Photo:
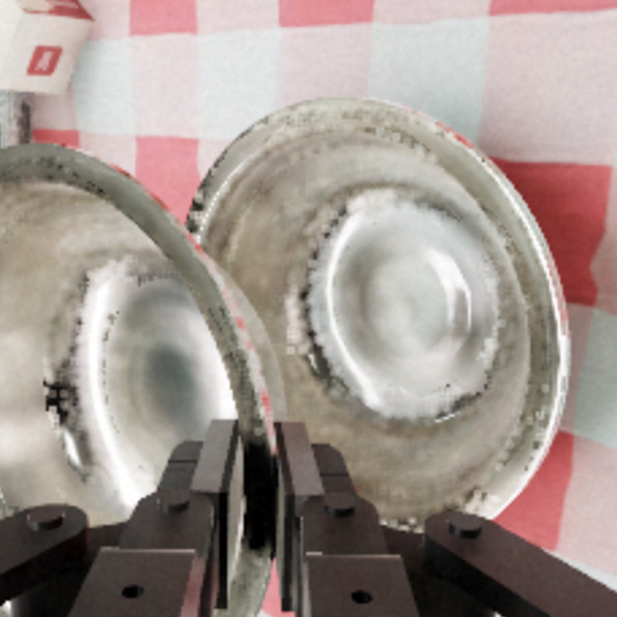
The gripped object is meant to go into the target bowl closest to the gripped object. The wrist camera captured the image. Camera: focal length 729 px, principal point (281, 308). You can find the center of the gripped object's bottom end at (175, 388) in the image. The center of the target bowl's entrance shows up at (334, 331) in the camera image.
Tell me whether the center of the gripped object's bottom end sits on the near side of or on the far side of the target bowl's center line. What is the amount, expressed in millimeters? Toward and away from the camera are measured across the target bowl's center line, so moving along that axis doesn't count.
32.8 mm to the far side
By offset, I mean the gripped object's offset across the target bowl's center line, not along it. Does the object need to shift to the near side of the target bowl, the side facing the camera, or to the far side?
near
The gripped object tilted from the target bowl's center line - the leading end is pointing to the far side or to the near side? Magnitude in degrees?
5 deg to the far side
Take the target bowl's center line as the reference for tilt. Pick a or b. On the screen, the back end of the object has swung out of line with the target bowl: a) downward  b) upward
b
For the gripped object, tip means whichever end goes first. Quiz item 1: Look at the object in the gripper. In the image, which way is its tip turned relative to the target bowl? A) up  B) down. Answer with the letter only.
B
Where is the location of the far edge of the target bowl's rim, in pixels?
(206, 379)
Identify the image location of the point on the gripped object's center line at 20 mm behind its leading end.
(122, 405)
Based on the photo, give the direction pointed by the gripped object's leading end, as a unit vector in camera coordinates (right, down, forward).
[0.58, -0.14, 0.80]
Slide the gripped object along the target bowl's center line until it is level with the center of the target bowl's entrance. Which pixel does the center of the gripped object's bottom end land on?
(258, 357)
